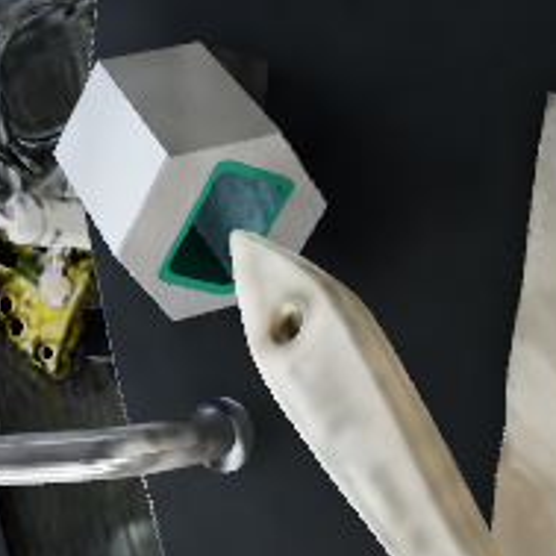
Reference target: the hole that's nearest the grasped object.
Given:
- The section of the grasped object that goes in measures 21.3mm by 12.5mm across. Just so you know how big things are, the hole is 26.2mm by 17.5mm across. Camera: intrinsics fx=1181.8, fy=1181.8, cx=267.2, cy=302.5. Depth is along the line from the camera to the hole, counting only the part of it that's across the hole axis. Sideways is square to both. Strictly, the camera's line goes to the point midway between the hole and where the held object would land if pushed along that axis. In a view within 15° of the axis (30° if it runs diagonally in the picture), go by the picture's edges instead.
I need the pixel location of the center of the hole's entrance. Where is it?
[226, 230]

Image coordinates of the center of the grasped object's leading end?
[252, 240]

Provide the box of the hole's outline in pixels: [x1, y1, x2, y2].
[164, 168, 286, 287]

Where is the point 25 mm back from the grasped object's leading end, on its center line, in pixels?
[300, 317]

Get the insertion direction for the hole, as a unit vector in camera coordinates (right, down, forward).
[-0.42, -0.57, 0.70]

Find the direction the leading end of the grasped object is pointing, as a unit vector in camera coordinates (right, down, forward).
[-0.38, -0.61, 0.69]

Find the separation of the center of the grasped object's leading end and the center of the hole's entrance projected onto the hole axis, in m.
0.0121

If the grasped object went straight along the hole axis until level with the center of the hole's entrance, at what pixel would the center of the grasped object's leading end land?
[228, 209]

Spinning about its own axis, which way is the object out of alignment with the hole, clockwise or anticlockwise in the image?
It's out clockwise.

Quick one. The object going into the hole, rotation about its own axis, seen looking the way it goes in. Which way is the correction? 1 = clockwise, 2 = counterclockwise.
2

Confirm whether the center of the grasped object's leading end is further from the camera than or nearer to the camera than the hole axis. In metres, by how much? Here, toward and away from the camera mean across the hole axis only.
0.0042 m nearer

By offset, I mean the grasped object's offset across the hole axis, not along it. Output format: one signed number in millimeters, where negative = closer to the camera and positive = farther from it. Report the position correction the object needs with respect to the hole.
4.2

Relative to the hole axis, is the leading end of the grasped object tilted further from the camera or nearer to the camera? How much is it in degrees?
1 degree nearer

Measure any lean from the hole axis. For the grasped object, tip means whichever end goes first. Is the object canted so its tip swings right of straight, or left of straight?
Right
